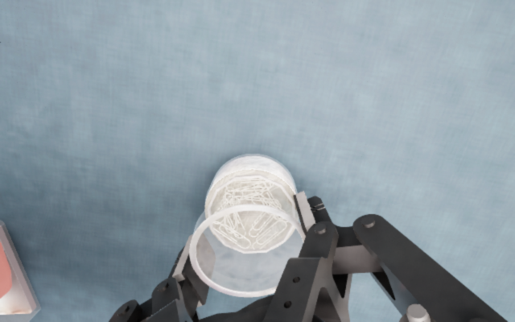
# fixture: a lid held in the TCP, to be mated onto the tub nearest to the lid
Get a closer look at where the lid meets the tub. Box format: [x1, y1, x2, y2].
[170, 130, 350, 310]
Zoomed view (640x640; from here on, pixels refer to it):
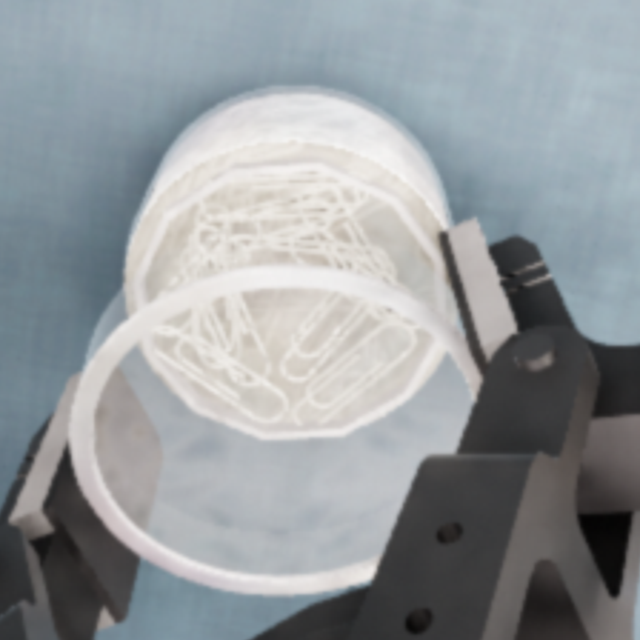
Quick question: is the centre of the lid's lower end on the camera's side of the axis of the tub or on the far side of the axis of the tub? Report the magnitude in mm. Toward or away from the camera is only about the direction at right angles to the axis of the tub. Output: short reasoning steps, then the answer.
Leading end at [285, 390], tub at [290, 309]
Gap along the axis ≈ 18.4 mm
Pushed straight on, it lands at [290, 326]
Its miss has a component of 16.8 px away from the camera
Scale that way ≈ 5.09 px/mm
Offset = 16.8 / 5.09 = 3.3 mm
Answer: Far side, 3.3 mm
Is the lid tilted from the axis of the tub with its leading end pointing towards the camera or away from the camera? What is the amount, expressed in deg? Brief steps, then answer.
If it were straight, the lid would be seen about 35° from end-on
It's seen about 41° from end-on
Its rear end leans 41 - 35 = 6° away from the camera, so its leading end points towards the camera
Answer: Towards, 6°
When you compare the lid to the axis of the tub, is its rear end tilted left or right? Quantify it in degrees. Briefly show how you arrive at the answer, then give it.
Leading end at [285, 390]
10 mm back along its center line: [286, 438]
If it were straight, that would be at [281, 432]
The difference has a component of 5.1 px right
At about 6.93 px/mm, that's 5.1 / 6.93 = 0.7 mm
Its rear end leans asin(0.7 / 10) = 4° that way, so its leading end points left
Answer: Right, 4°
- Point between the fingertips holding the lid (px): [293, 347]
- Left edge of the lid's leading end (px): [84, 384]
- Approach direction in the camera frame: [0.02, -0.32, 0.95]
